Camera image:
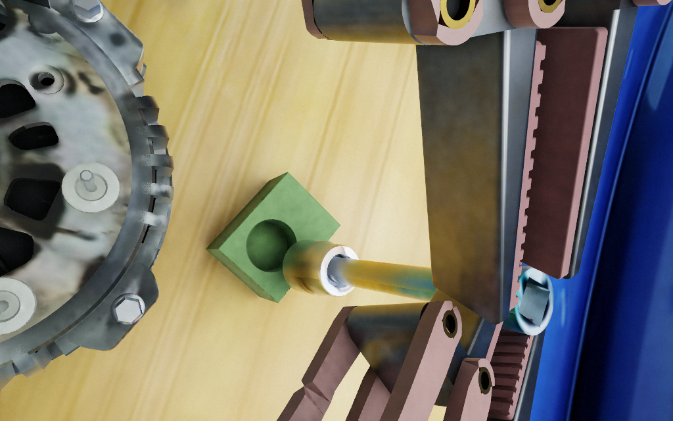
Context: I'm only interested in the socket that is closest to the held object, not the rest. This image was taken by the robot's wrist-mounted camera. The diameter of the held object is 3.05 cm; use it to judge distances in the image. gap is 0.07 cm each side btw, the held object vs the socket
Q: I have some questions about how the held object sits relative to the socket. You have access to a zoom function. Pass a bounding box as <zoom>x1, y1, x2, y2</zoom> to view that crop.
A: <zoom>240, 120, 500, 380</zoom>
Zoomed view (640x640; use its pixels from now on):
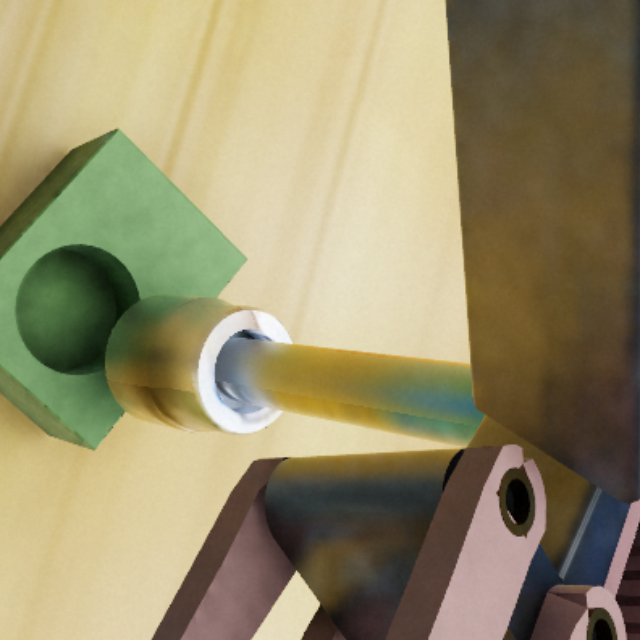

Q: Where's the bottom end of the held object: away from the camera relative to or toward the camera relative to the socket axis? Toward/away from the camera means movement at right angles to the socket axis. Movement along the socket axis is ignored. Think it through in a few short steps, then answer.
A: Leading end at (159, 358), socket at (79, 309)
Gap along the axis ≈ 12.1 mm
Pushed straight in, it lands at (140, 356)
Its miss has a component of 63.1 px away from the camera
Scale that way ≈ 3.84 px/mm
Offset = 63.1 / 3.84 = 16.4 mm
Final answer: Away

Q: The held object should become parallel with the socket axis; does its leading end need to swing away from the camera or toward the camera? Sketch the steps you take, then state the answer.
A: Leading end at (159, 358)
50 mm back along its center line: (290, 377)
If it were straight, that would be at (254, 366)
The difference has a component of 37.5 px away from the camera
At about 4.4 px/mm, that's 37.5 / 4.4 = 8.5 mm
Its tail end leans asin(8.5 / 50) = 10° that way, so its leading end points toward the camera
Final answer: Away

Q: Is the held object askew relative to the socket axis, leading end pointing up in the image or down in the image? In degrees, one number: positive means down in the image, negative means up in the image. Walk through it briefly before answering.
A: Leading end at (159, 358)
50 mm back along its center line: (290, 377)
If it were straight, that would be at (254, 366)
The difference has a component of 10.7 px down in the image
At about 5.03 px/mm, that's 10.7 / 5.03 = 2.1 mm
Its tail end leans asin(2.1 / 50) = 2° that way, so its leading end points up in the image
Final answer: -2
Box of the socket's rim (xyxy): [15, 244, 140, 374]
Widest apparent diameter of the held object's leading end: 128 px
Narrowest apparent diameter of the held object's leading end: 107 px
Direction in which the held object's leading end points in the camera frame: [-0.59, 0.03, 0.81]
